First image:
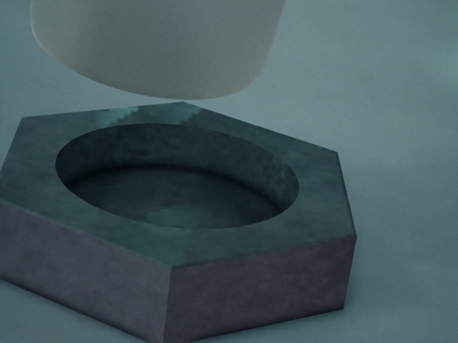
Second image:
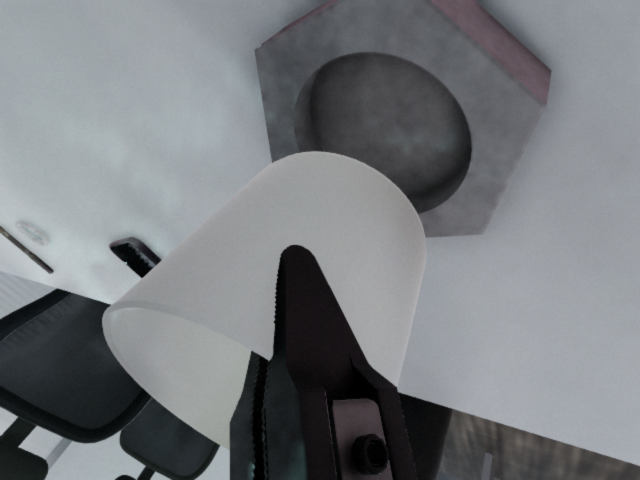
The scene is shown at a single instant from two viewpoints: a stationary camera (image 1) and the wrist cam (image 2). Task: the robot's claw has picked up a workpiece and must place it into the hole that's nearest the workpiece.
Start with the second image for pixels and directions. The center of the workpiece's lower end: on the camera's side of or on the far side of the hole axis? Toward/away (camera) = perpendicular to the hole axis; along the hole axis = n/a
Far side
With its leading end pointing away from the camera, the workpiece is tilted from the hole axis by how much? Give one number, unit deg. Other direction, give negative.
9
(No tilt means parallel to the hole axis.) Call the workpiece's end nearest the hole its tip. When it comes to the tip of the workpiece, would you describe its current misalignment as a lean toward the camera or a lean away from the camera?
Away
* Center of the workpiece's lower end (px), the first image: (148,44)
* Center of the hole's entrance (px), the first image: (178,171)
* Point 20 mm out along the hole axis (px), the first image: (184,114)
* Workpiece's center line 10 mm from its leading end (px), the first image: (154,15)
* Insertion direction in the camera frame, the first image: [-0.12, 0.90, 0.41]
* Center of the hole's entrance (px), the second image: (374,147)
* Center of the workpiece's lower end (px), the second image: (333,233)
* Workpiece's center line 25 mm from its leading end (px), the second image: (309,275)
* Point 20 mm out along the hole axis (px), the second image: (357,175)
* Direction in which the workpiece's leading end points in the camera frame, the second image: [0.39, -0.62, 0.69]
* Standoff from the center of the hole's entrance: 38.5 mm
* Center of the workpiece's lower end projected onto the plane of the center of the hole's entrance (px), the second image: (366,177)
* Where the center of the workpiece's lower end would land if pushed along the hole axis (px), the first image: (137,153)
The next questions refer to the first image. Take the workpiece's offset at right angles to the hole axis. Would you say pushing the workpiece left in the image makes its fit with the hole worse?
Yes
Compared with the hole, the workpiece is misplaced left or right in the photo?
Left
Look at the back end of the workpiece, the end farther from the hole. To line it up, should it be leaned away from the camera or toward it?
Away
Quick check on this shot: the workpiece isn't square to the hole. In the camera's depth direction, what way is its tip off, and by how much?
Away from the camera, 6°
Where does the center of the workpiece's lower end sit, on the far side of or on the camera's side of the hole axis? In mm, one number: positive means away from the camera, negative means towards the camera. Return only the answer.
10.5
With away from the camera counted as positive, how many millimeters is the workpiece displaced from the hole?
10.5 mm
